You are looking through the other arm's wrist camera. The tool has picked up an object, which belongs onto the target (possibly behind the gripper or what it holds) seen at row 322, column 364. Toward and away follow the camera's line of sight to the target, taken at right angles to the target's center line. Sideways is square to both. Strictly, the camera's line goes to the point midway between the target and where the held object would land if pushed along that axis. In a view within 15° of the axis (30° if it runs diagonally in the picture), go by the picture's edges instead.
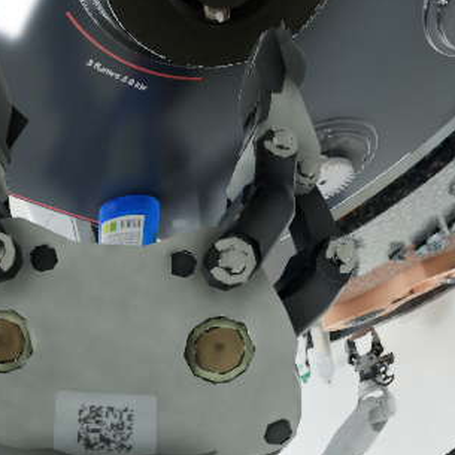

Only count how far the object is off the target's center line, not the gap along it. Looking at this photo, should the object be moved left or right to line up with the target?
It should be moved right.
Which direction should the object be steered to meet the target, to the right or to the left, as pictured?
It should be steered to the right.
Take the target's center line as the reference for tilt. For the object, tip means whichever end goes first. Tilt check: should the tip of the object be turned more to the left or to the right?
right
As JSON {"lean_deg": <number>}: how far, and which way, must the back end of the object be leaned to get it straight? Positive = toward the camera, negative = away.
{"lean_deg": 19.8}
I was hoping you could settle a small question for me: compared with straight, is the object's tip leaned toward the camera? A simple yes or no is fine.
Yes
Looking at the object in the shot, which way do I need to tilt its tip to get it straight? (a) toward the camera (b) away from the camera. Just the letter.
b
